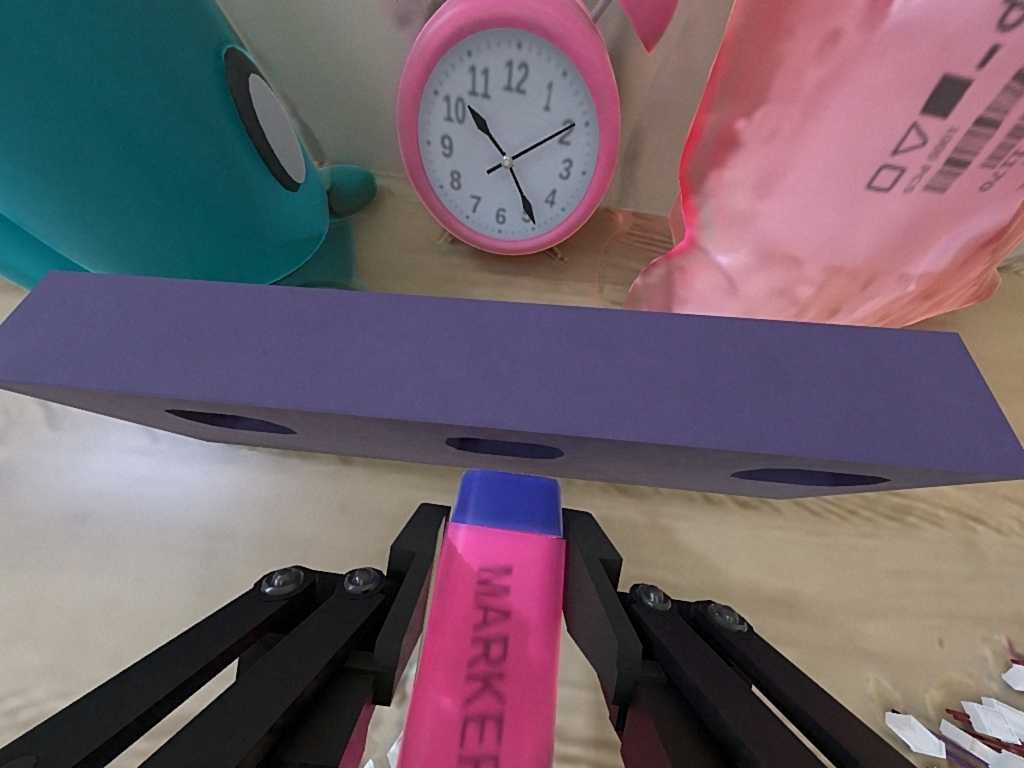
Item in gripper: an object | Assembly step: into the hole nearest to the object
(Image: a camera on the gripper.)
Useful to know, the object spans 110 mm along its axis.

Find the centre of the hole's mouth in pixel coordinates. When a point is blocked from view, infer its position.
[504, 449]
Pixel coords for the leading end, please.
[511, 478]
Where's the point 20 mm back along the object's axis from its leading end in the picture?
[500, 577]
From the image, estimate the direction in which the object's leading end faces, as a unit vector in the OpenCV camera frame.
[0.11, -0.88, 0.46]
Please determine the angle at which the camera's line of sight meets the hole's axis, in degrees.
78°
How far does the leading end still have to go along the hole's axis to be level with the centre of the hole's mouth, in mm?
7 mm
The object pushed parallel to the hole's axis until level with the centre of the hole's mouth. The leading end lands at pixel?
[514, 450]
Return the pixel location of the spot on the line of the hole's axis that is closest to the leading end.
[500, 477]
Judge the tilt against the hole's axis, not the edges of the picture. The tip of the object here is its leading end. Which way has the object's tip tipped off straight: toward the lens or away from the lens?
Away from the lens, by 4°.
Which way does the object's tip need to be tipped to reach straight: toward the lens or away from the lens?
Toward the lens, by 4°.
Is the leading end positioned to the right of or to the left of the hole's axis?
Right
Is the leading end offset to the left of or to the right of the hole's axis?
Right
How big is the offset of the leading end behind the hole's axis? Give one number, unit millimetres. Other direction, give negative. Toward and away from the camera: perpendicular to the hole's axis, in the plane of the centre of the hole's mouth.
0
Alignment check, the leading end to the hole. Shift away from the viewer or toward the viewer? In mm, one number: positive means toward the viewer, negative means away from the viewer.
0
